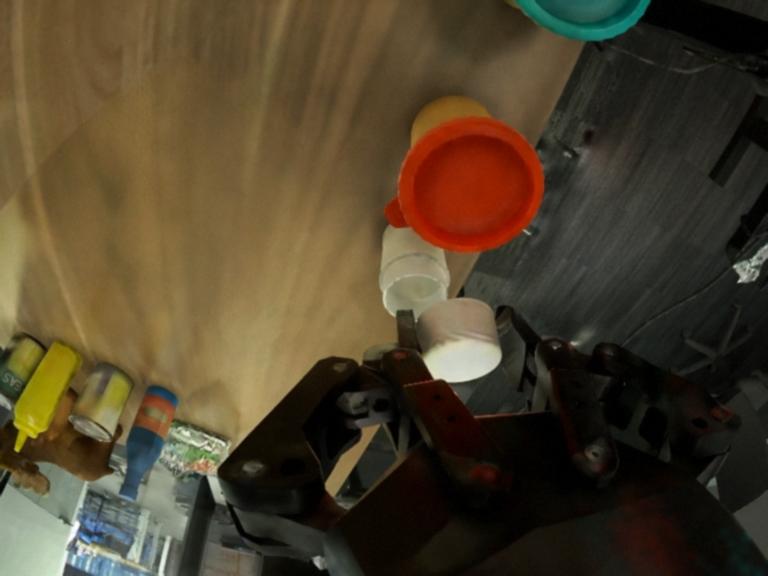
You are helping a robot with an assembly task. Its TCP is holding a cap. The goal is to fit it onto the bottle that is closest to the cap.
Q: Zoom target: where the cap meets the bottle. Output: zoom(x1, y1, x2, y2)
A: zoom(310, 220, 550, 460)
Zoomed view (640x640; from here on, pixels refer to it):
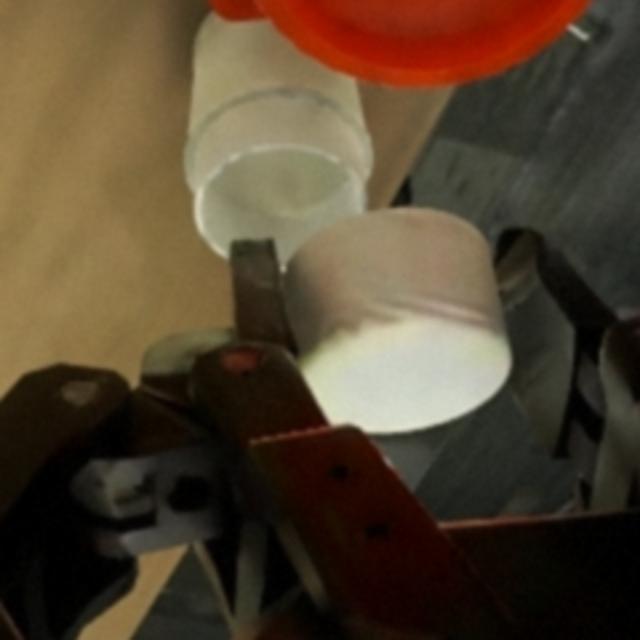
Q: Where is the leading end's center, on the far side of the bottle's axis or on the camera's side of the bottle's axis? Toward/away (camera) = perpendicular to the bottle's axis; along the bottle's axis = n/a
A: Camera's side
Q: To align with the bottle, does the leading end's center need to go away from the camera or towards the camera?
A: Away
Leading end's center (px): [386, 274]
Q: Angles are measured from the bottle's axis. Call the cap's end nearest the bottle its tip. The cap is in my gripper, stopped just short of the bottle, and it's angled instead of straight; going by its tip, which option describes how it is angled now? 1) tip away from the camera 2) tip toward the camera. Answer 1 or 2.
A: 2
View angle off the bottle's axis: 43.7°
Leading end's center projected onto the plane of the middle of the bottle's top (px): [376, 196]
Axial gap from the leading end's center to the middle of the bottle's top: 18 mm
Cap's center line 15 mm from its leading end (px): [400, 356]
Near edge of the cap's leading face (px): [386, 207]
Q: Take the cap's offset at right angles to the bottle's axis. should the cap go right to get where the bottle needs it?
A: no
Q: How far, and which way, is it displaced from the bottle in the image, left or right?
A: 16 mm right
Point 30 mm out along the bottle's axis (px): [286, 350]
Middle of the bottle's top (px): [281, 212]
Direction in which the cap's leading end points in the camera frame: [-0.03, -0.76, 0.65]
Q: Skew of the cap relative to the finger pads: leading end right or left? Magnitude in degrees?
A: 0.8° left
